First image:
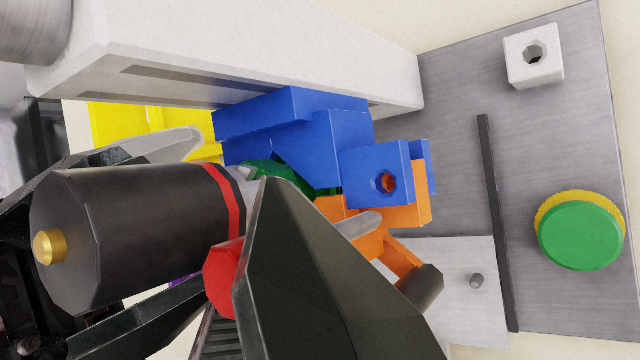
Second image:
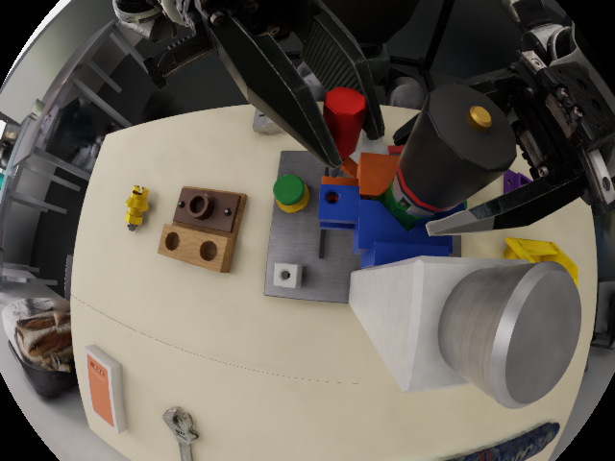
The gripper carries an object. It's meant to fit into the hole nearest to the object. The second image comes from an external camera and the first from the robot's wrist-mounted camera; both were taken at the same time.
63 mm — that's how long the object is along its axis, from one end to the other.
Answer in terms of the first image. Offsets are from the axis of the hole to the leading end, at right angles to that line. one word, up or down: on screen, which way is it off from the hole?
down
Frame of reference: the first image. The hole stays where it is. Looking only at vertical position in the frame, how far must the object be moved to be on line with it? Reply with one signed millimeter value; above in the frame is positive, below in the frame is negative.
+10.0 mm
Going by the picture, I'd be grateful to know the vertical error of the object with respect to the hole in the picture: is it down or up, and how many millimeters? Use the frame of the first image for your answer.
Down, 10.0 mm
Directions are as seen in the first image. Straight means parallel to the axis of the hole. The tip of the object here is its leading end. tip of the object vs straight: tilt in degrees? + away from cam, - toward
-4°
